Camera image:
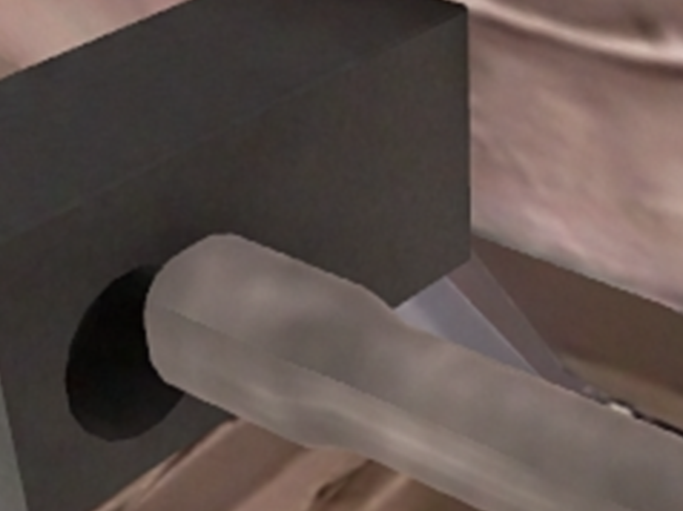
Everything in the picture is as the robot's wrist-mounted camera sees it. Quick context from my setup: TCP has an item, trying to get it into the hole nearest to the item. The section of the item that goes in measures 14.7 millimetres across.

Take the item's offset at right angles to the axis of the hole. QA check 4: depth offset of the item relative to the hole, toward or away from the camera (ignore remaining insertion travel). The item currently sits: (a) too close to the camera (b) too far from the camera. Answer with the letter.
a
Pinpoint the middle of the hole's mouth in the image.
x=138, y=353
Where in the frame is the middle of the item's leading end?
x=184, y=302
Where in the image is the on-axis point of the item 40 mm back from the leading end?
x=539, y=457
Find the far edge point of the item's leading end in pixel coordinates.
x=223, y=321
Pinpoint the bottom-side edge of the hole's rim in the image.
x=98, y=439
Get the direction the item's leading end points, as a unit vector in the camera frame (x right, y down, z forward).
[-0.82, -0.36, 0.43]
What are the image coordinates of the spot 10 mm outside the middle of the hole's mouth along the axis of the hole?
x=215, y=390
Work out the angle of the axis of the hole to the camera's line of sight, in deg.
49°
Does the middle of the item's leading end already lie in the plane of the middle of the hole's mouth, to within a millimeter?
no
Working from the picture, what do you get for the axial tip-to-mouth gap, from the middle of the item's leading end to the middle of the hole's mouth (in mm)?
4.4 mm
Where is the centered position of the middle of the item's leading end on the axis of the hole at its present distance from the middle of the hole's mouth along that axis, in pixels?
x=171, y=369
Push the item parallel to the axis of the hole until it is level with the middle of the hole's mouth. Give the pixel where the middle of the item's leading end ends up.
x=150, y=286
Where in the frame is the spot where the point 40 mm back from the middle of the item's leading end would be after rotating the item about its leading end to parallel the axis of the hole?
x=538, y=459
